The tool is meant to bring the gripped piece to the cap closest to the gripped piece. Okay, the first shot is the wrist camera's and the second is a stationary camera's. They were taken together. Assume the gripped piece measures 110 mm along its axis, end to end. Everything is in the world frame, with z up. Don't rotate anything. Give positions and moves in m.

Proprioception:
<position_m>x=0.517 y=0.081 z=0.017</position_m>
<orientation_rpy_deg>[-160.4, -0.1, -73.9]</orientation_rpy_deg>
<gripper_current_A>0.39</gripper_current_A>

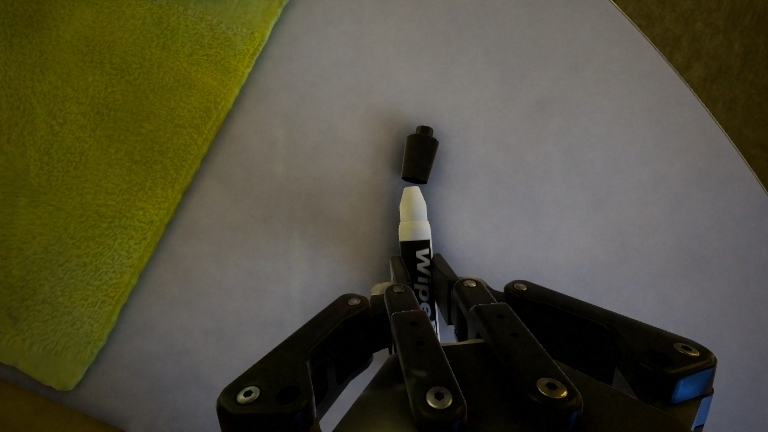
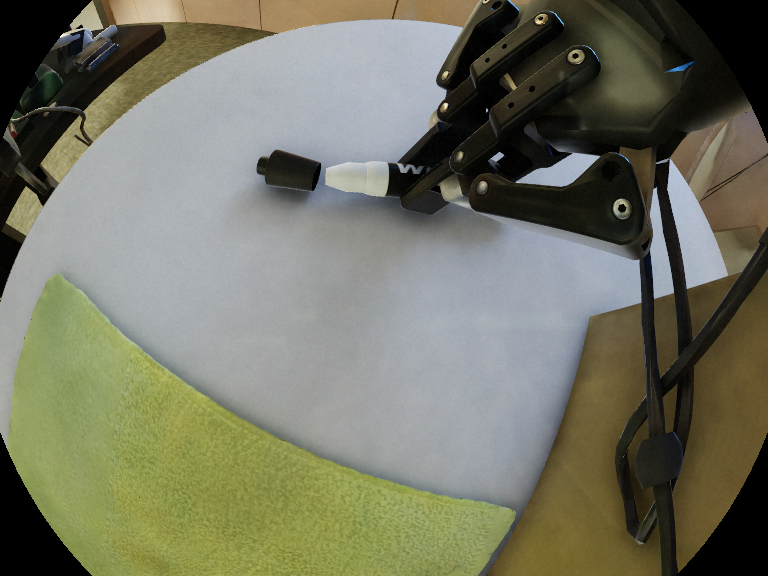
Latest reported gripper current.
0.39 A
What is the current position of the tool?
x=0.517 y=0.081 z=0.017
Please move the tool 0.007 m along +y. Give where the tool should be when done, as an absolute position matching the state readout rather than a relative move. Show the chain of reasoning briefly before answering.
Now at x=0.517 y=0.081 z=0.017
Move by x=0.000 y=0.007 z=0.000
x: 0.517 + 0.000 = 0.517
y: 0.081 + 0.007 = 0.088
z: 0.017 + 0.000 = 0.017
Answer: x=0.517 y=0.088 z=0.017
